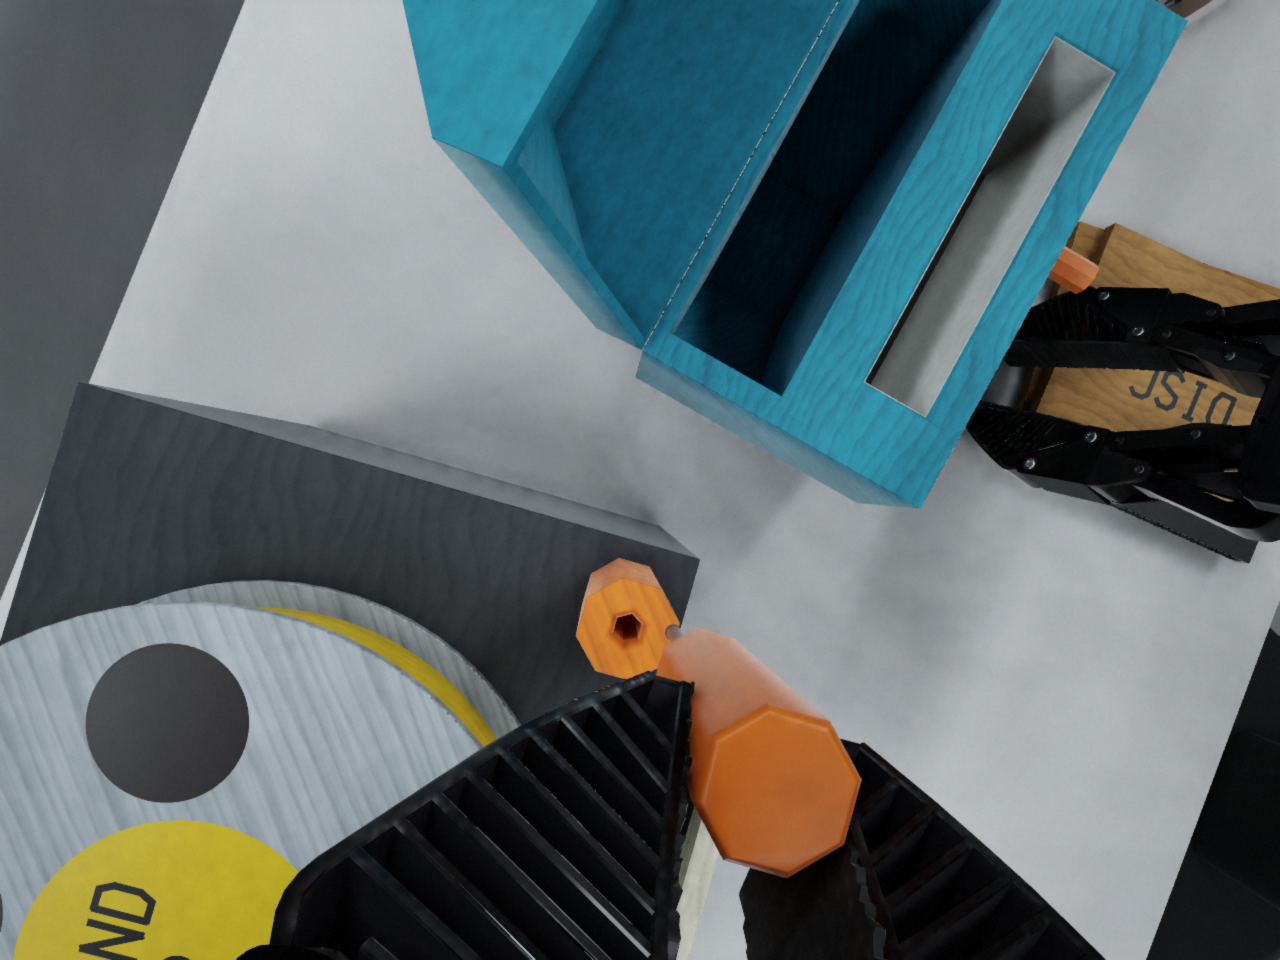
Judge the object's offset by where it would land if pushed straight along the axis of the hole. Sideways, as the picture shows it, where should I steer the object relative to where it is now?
Further left
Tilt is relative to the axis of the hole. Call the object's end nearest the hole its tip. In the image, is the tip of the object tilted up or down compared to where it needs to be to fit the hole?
down
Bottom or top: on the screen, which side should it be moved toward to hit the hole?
bottom
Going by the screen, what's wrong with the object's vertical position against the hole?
It's high
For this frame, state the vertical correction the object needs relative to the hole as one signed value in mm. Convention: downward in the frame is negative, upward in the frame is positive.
-1.2 mm
